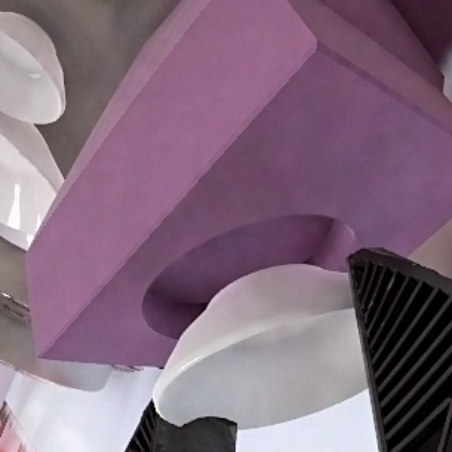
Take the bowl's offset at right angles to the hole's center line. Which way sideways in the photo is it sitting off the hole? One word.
right

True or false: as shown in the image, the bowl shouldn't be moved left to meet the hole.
False

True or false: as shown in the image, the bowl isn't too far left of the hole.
True

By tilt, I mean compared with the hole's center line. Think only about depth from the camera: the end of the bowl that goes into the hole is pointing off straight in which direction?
Away from the camera

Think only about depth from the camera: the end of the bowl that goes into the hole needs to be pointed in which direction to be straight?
Toward the camera

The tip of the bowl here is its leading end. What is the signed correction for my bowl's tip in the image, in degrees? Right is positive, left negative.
-4°

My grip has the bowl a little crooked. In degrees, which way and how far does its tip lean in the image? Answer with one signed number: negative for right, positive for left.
-4°

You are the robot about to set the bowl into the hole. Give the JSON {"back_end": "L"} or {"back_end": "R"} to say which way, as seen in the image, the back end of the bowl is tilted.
{"back_end": "L"}
